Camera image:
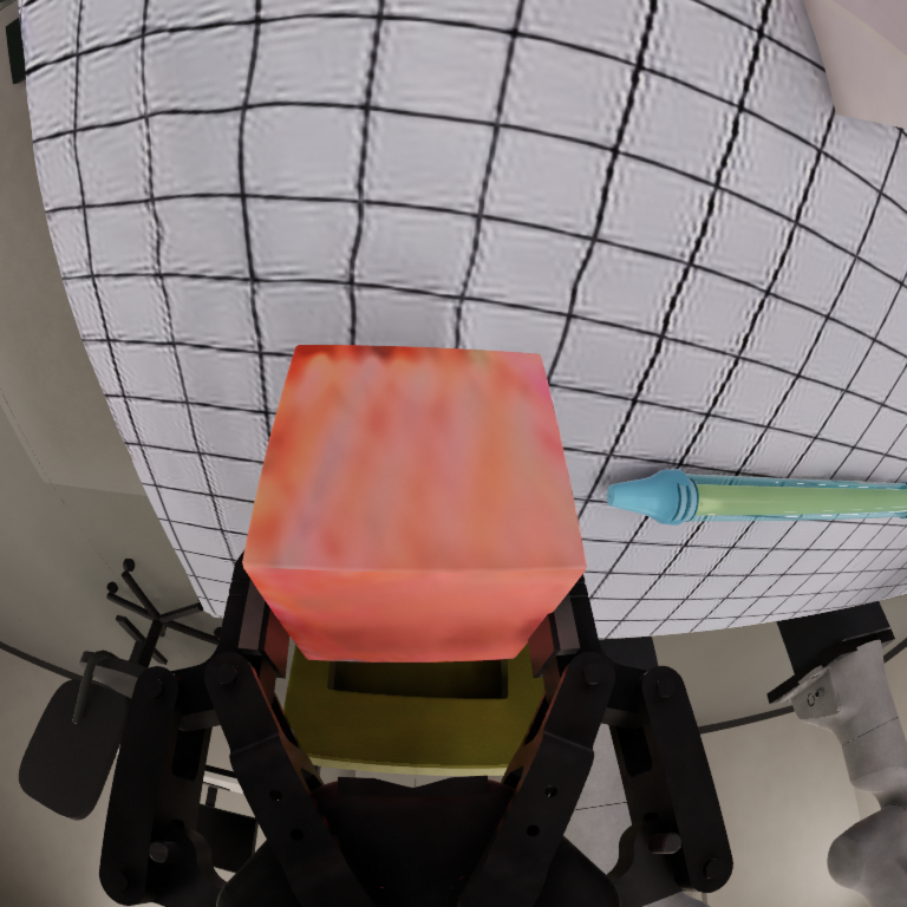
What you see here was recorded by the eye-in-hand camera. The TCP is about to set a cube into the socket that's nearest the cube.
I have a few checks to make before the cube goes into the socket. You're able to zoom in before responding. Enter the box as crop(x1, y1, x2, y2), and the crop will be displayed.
crop(120, 280, 680, 840)
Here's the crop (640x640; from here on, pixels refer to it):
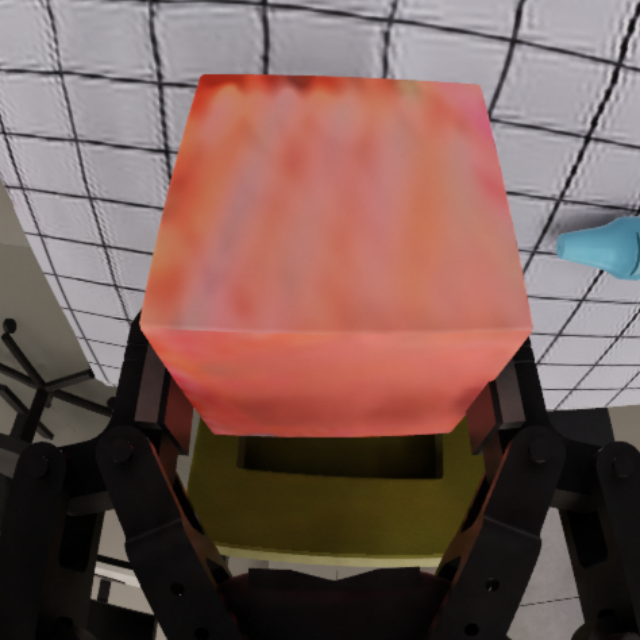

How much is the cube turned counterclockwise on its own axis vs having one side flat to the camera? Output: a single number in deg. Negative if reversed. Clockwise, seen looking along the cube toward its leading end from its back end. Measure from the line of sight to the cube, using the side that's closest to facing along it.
2

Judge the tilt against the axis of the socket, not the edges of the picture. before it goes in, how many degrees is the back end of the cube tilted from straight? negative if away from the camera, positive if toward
+7°

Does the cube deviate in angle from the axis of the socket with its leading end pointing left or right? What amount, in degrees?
Left, 1 degree

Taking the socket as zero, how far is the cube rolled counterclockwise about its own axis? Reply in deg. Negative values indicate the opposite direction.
4

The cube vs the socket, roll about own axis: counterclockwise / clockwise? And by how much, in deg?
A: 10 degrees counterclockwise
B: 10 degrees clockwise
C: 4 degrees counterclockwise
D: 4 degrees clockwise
C

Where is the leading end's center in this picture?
(328, 330)

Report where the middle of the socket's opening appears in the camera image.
(342, 386)

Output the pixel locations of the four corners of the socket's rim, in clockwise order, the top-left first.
(257, 302), (435, 313), (447, 478), (229, 467)

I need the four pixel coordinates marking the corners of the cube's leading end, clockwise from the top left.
(226, 239), (429, 241), (454, 433), (205, 434)

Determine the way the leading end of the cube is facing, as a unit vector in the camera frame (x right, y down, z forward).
[-0.10, 0.65, 0.76]

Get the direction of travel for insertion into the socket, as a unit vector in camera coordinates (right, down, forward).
[-0.08, 0.74, 0.67]

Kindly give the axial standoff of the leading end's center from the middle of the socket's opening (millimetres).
37.5 mm

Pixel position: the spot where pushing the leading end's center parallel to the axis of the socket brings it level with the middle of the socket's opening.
(327, 386)
